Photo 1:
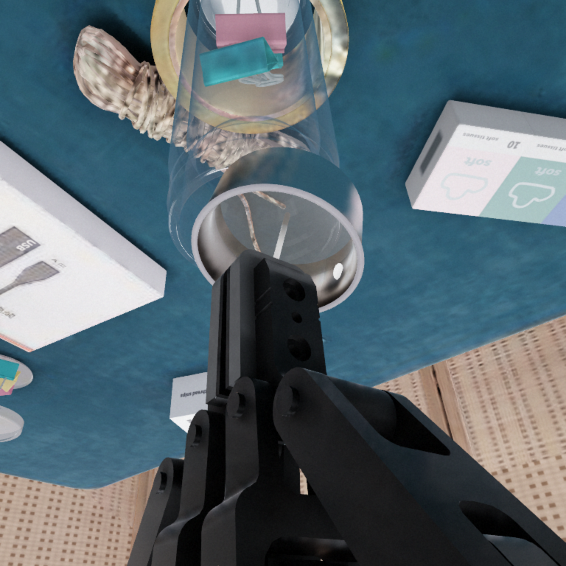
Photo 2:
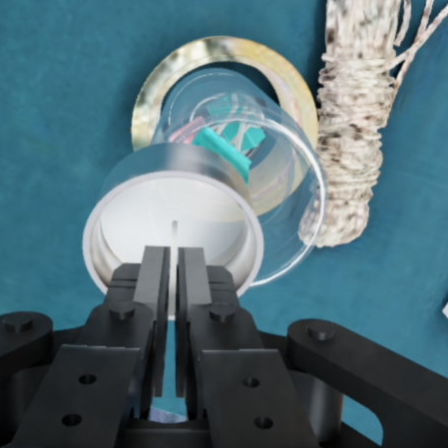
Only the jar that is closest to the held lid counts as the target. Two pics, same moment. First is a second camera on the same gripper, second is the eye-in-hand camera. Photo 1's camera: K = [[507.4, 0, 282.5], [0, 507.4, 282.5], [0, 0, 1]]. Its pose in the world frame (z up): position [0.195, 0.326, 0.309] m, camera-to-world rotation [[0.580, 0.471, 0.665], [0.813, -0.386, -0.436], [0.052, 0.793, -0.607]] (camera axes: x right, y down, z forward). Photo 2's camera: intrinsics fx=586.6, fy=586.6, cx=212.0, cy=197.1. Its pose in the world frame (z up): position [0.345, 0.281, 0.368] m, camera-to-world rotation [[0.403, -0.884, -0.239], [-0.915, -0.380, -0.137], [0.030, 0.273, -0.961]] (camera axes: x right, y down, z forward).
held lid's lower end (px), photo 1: (287, 213)
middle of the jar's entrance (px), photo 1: (256, 231)
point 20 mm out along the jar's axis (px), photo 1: (257, 275)
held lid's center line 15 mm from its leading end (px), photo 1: (279, 243)
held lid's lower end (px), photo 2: (175, 211)
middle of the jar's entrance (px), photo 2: (235, 205)
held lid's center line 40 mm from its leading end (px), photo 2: (172, 293)
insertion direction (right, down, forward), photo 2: [-0.03, -0.27, 0.96]
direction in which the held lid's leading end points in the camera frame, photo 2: [-0.04, -0.50, 0.86]
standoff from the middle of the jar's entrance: 8.2 mm
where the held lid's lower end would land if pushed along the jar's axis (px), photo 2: (176, 203)
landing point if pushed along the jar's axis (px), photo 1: (286, 195)

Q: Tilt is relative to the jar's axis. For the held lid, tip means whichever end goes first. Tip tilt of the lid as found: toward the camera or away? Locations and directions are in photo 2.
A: As found, the tip is tilted 14° toward the camera.

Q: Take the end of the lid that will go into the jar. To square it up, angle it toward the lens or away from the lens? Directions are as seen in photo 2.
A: Away from the lens

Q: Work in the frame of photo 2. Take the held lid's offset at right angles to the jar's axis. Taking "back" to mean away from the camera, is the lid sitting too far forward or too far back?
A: too far forward

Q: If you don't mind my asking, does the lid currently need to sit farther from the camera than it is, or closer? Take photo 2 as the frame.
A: farther

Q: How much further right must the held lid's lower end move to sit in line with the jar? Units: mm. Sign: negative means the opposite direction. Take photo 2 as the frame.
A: +19.4

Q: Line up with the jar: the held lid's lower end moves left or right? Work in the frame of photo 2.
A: right

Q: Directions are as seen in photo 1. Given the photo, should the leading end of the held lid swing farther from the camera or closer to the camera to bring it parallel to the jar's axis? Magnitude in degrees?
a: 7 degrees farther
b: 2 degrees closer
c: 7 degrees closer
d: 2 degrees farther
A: c

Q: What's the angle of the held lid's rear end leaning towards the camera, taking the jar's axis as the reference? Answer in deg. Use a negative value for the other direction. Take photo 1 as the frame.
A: +7
